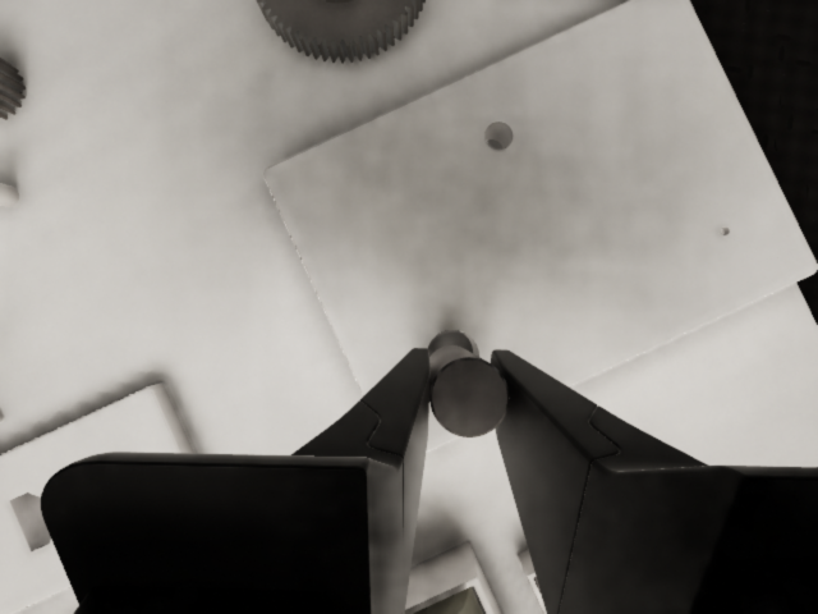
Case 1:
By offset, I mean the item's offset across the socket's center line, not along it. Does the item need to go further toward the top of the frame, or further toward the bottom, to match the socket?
Further toward the top

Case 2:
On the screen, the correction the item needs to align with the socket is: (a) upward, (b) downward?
(a) upward

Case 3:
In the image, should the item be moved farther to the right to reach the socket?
Yes
